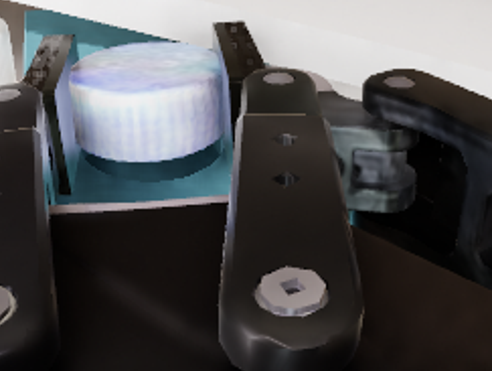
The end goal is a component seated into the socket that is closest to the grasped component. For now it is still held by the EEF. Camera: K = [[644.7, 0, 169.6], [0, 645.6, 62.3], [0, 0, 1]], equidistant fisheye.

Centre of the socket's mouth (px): (152, 137)
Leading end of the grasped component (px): (149, 126)
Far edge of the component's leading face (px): (149, 97)
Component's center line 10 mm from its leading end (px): (146, 82)
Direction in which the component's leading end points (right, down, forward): [0.06, 0.94, 0.33]
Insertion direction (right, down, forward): [0.01, 0.89, 0.45]
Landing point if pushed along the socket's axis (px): (151, 162)
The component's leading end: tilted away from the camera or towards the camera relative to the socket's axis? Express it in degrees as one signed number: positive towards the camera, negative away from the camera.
7
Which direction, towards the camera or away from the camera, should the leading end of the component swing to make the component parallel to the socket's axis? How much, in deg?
7° away
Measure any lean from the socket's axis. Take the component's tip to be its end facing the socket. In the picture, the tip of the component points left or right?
right
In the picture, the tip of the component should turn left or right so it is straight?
left
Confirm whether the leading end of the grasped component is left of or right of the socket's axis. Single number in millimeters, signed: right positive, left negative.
-0.4
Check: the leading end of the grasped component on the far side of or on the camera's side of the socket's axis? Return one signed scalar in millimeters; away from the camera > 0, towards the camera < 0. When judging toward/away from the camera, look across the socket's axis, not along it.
-10.3
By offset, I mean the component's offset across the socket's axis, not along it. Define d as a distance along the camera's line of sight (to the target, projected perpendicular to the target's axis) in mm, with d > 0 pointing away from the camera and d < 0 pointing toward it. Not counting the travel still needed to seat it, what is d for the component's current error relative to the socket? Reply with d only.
-10.3
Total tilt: 8°
